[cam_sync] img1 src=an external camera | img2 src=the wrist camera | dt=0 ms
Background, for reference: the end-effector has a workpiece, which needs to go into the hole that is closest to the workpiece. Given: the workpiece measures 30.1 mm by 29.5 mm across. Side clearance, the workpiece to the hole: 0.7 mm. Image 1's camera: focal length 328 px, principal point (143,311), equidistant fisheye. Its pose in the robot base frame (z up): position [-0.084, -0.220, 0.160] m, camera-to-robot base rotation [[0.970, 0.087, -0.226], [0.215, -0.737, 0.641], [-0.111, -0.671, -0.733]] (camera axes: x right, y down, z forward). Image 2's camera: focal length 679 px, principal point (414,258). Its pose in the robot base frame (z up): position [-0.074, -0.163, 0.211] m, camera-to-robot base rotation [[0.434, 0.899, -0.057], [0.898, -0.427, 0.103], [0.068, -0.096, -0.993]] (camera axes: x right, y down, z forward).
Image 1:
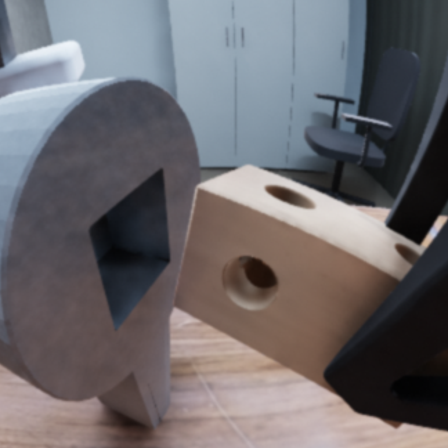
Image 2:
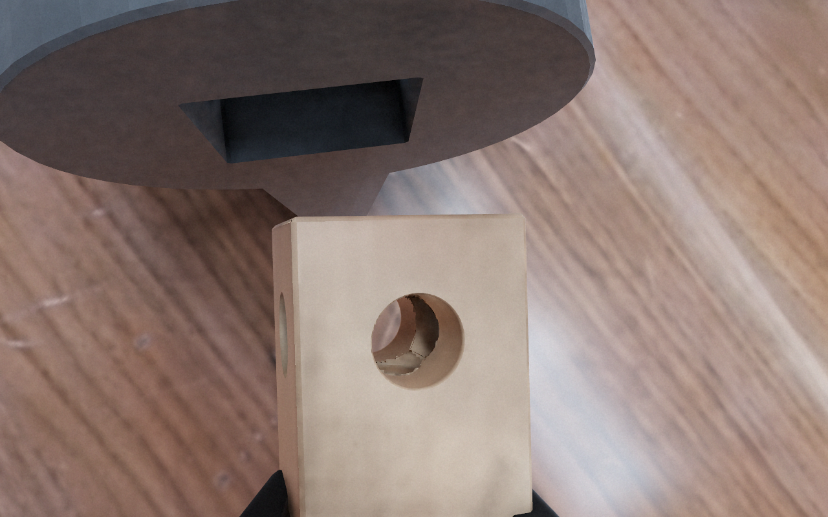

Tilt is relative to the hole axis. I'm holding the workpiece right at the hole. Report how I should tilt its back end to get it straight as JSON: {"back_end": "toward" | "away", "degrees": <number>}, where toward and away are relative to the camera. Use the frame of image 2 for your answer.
{"back_end": "toward", "degrees": 7}

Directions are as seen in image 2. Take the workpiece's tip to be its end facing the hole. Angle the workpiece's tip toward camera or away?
away

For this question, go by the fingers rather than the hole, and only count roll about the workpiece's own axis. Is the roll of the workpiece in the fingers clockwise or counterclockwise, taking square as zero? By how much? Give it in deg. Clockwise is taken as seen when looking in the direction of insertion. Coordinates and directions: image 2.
Clockwise, 13°

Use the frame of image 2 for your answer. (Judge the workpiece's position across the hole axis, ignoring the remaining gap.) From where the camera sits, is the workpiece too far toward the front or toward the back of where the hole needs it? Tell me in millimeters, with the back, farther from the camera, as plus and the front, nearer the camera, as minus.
-4.2 mm

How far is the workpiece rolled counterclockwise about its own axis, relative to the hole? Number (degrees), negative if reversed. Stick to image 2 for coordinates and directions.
-11

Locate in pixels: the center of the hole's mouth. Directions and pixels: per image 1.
(139,248)

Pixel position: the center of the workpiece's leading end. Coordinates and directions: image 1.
(212,230)

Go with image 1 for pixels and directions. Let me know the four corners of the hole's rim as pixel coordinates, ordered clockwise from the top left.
(88,228), (162,166), (170,261), (115,332)

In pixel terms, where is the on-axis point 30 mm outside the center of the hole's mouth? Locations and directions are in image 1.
(256,281)

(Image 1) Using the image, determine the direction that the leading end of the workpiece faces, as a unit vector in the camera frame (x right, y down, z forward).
[-0.81, -0.45, 0.38]

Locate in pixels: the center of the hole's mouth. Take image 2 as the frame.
(311,126)

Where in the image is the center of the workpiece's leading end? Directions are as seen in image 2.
(385,220)

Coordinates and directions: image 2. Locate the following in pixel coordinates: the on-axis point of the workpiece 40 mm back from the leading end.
(393,500)

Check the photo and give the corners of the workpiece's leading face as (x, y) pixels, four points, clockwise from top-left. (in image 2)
(271,225), (291,216), (527,213), (449,222)

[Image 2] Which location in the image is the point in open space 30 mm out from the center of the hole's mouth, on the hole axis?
(338,327)

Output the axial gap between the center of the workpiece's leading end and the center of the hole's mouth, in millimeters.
15.9 mm

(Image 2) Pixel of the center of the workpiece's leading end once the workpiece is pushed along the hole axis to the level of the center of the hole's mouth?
(370,110)

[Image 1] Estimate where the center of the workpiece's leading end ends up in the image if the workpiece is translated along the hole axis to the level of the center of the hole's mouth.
(154,217)

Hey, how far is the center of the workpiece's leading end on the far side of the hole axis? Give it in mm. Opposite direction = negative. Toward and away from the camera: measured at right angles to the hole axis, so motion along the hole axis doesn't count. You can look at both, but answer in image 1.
4.2

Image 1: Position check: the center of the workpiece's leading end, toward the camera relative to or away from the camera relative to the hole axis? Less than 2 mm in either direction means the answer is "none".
Away
